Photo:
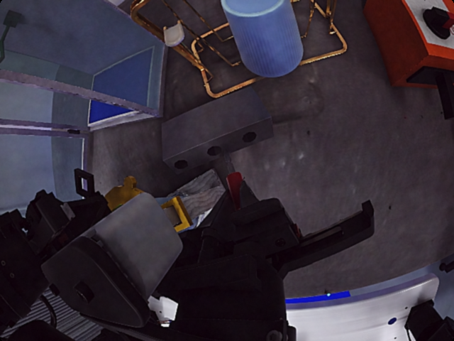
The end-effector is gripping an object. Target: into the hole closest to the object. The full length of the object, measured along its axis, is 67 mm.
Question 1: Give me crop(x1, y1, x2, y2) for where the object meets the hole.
crop(160, 100, 260, 200)
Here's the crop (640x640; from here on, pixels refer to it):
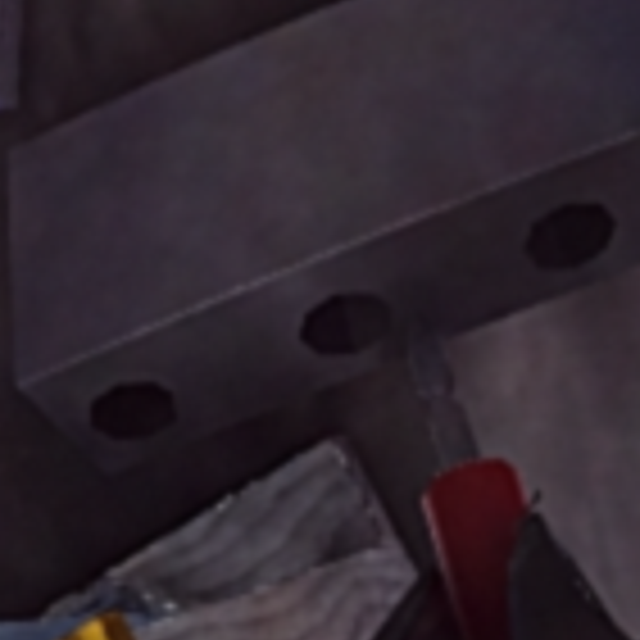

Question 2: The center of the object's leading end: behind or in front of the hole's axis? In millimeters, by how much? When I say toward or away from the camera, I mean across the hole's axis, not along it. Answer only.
in front, 0.4 mm

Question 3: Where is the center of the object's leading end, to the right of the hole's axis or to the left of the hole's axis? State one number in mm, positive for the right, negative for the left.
11.4

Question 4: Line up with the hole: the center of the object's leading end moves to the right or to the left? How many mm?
left, 11.4 mm

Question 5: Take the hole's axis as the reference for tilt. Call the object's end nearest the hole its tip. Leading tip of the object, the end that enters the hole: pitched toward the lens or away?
Toward the lens

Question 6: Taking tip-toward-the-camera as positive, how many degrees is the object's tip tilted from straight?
6 degrees

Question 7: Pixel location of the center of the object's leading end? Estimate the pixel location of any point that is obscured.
(415, 314)

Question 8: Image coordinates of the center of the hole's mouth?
(346, 324)

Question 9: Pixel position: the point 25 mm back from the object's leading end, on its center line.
(456, 442)

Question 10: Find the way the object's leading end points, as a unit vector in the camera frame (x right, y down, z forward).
[-0.26, -0.85, 0.47]

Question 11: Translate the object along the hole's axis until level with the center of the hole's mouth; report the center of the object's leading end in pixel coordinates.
(411, 303)

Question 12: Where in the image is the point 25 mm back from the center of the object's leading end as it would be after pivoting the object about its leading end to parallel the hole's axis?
(455, 434)

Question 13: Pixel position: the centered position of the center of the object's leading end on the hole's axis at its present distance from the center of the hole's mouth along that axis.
(349, 336)
